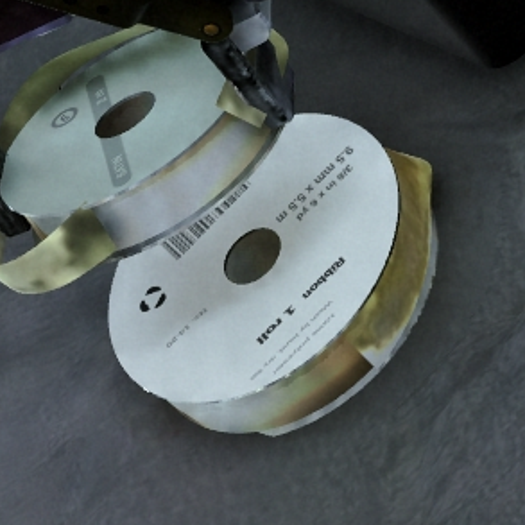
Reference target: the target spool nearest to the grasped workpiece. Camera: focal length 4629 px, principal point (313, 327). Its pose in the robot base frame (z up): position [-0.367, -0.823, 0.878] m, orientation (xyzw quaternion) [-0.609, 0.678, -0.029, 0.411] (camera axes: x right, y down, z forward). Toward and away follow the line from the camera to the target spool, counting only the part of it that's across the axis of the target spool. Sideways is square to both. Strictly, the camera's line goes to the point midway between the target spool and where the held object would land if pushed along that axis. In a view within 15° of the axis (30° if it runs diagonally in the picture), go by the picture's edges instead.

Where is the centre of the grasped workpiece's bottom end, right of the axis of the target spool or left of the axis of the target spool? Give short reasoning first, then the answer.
Leading end at (161, 167), target spool at (250, 255)
Gap along the axis ≈ 45.9 mm
Pushed straight on, it lands at (248, 257)
Its miss has a component of 3.1 px left
Scale that way ≈ 3.49 px/mm
Offset = 3.1 / 3.49 = 0.9 mm
=> Left
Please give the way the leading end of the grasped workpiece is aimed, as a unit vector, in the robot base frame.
[-0.27, -0.02, -0.96]
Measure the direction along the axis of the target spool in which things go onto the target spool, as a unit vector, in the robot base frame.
[0.00, 0.00, -1.00]
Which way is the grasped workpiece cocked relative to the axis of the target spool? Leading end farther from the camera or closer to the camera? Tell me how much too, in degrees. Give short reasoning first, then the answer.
If it were straight, the grasped workpiece would be seen about 51° from end-on
It's seen about 65° from end-on
Its rear end leans 65 - 51 = 14° farther from the camera, so its leading end points closer to the camera
=> 14° closer
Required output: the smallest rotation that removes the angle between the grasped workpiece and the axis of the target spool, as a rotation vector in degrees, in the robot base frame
[1, -15, 0]
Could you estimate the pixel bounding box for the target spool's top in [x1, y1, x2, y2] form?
[108, 113, 397, 400]
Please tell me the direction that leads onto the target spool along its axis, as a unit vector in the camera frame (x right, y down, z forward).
[0.52, 0.54, 0.66]
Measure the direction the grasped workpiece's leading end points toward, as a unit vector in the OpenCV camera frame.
[0.50, 0.73, 0.47]
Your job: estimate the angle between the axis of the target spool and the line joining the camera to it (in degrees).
50
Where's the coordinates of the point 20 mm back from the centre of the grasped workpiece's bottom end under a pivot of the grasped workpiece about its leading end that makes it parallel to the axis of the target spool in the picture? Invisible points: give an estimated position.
(122, 127)
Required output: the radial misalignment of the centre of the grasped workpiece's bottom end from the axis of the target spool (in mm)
0.9
